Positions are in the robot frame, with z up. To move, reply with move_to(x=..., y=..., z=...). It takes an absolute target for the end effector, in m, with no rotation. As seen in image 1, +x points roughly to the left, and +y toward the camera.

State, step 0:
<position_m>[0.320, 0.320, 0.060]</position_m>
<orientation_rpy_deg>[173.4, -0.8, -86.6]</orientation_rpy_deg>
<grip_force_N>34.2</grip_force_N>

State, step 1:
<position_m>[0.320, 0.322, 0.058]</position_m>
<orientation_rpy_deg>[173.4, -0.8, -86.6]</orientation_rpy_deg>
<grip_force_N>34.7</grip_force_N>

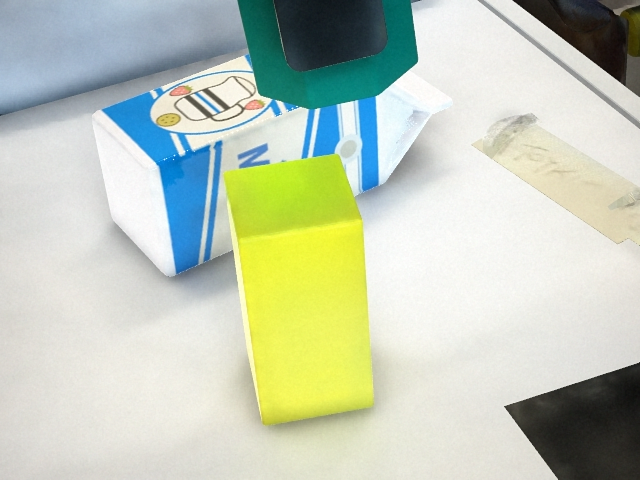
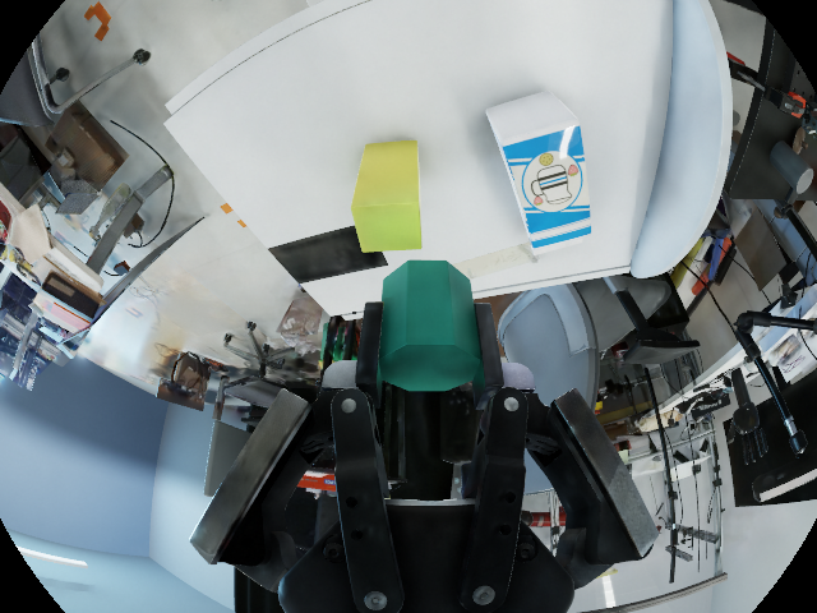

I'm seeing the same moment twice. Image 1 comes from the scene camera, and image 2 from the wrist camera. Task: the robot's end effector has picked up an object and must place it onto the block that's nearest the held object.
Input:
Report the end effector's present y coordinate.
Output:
0.322
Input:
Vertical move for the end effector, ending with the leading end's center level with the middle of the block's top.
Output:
move_to(x=0.320, y=0.322, z=0.034)
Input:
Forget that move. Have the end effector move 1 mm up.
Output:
move_to(x=0.320, y=0.322, z=0.059)
